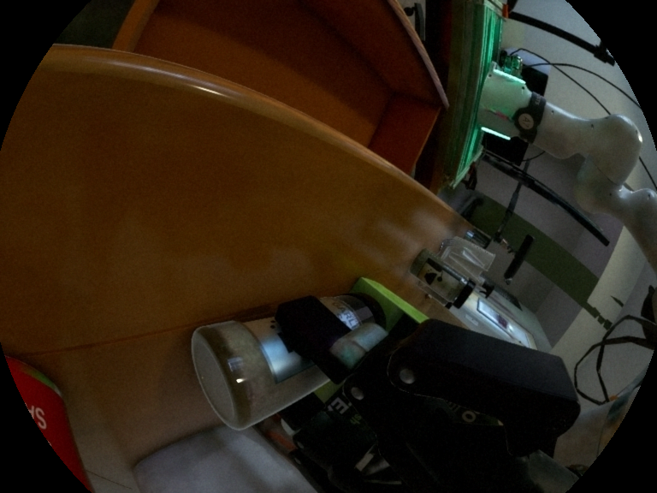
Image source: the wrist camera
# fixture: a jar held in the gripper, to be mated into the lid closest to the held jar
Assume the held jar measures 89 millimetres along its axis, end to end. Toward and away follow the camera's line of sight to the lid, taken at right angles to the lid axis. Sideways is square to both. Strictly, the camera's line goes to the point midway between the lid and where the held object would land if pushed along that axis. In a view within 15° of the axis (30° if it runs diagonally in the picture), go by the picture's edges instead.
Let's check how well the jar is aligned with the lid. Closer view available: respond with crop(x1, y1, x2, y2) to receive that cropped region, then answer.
crop(160, 193, 460, 493)
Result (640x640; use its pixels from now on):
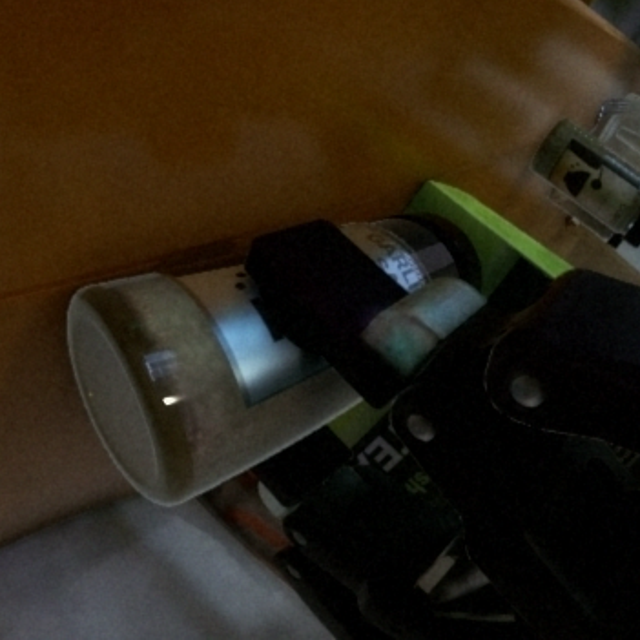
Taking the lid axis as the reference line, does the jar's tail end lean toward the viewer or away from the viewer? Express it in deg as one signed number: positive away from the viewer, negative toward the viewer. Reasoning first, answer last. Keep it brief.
If it were straight, the jar would be seen about 33° from end-on
It's seen about 39° from end-on
Its tail end leans 39 - 33 = 6° away from the viewer, so its leading end points toward the viewer
Answer: 6
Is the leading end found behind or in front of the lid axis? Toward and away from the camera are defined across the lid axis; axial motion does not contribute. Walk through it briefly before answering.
Leading end at (401, 284), lid at (405, 282)
Gap along the axis ≈ 16.6 mm
Pushed straight in, it lands at (427, 272)
Its miss has a component of 24.0 px toward the viewer
Scale that way ≈ 2.66 px/mm
Offset = 24.0 / 2.66 = 9.0 mm
Answer: In front
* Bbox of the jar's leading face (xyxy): [349, 218, 461, 346]
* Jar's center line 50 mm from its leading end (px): (270, 344)
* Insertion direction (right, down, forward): [0.56, 0.05, 0.82]
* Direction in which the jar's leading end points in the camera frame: [0.63, -0.02, 0.77]
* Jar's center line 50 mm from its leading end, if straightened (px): (283, 335)
